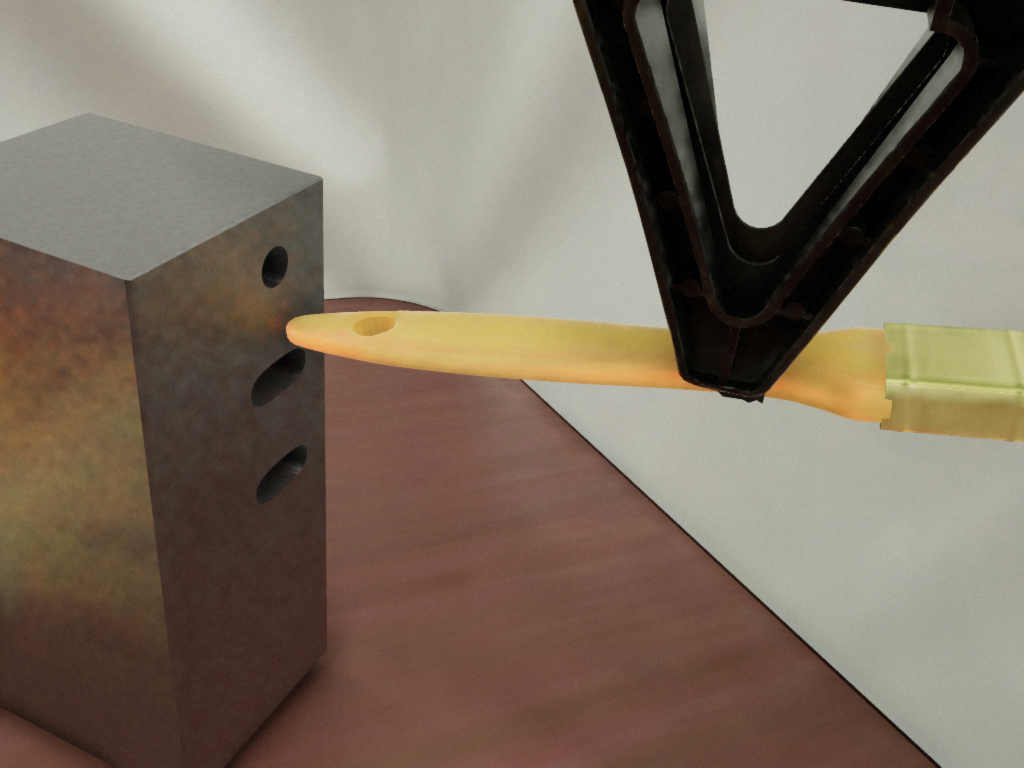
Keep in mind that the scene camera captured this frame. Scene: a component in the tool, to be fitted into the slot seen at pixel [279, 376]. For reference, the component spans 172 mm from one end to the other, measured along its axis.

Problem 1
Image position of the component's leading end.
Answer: (288, 329)

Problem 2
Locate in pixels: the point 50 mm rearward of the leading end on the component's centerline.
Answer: (552, 349)

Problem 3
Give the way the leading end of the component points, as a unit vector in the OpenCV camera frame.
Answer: [-0.96, -0.08, 0.27]

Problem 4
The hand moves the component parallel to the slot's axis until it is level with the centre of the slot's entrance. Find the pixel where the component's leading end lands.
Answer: (280, 326)

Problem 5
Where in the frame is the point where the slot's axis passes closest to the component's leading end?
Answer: (287, 379)

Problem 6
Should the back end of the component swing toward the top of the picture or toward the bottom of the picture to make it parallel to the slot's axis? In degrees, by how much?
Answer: down, 13°

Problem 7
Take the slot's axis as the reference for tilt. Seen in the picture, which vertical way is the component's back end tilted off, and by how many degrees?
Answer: Up, 13°

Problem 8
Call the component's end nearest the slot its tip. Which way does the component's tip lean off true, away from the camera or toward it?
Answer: Toward

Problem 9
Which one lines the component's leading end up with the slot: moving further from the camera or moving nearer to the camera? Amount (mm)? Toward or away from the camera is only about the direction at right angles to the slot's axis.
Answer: further, 5.6 mm

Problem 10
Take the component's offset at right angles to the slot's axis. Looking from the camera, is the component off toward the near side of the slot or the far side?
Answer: Near side
